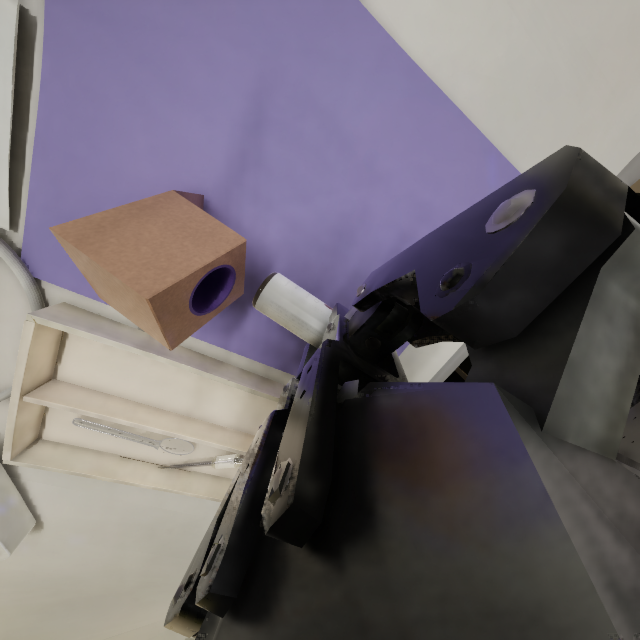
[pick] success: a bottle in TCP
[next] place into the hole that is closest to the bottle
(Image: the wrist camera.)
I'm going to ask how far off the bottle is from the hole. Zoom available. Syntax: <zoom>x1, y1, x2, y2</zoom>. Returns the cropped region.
<zoom>140, 150, 340, 350</zoom>
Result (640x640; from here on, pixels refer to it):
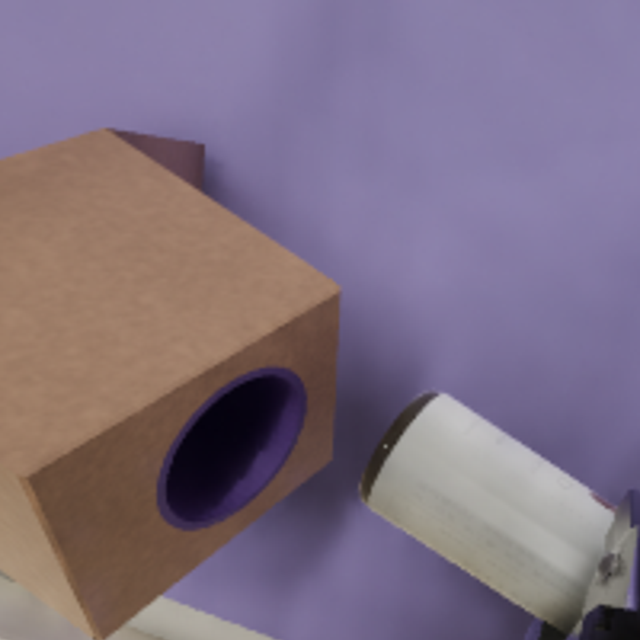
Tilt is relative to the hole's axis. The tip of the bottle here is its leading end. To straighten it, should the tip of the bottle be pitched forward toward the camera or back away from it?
The tip should be pitched back away from the camera.
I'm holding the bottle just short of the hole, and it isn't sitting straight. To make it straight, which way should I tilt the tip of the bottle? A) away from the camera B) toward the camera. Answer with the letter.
A
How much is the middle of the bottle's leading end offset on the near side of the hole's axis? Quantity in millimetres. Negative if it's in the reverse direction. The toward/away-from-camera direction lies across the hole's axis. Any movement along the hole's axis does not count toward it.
-11.3
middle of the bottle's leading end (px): [395, 442]
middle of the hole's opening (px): [238, 450]
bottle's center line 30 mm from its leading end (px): [539, 537]
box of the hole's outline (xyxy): [165, 375, 300, 522]
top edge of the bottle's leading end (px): [432, 388]
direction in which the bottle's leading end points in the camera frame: [-0.83, -0.55, -0.06]
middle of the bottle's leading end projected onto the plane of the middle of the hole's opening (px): [323, 393]
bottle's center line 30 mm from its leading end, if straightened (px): [535, 539]
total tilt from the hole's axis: 8.2°
